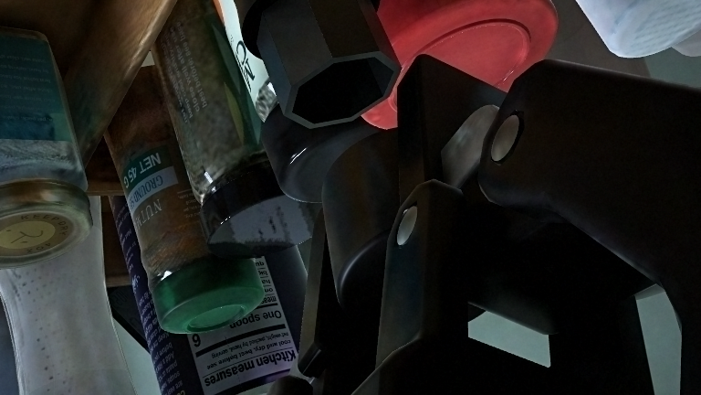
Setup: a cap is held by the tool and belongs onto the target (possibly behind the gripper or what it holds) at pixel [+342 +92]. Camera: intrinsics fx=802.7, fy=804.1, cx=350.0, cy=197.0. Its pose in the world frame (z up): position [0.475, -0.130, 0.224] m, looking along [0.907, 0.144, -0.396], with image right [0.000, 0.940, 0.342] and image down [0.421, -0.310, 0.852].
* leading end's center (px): x=400, y=188
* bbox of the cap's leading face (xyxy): [321, 125, 478, 243]
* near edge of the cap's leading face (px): x=379, y=130
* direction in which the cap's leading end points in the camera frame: [-0.16, -0.69, 0.71]
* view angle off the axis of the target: 60 degrees
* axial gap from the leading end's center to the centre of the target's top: 0.0196 m
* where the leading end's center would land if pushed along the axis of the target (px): x=358, y=91
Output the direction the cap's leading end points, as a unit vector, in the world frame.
[0.35, 0.16, -0.92]
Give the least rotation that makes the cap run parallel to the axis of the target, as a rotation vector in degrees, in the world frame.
[-10, 21, 0]
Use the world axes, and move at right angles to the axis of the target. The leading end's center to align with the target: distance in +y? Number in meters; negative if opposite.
-0.0029
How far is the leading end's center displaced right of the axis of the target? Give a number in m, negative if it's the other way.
+0.0026
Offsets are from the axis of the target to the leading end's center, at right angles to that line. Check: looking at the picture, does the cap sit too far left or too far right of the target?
Too far right
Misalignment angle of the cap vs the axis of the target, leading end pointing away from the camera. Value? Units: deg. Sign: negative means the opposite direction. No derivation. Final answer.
+22
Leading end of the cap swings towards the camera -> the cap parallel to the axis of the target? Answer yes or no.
yes
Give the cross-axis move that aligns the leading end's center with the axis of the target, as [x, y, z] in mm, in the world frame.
[-1.4, -2.9, 0.0]
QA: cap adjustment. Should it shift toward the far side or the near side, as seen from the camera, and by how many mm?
Near side, 1.9 mm
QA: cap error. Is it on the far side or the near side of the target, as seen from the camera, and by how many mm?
Far side, 1.9 mm
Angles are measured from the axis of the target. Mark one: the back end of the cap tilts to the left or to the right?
left
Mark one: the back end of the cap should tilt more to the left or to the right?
right
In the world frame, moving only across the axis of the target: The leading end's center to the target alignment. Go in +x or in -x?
-x
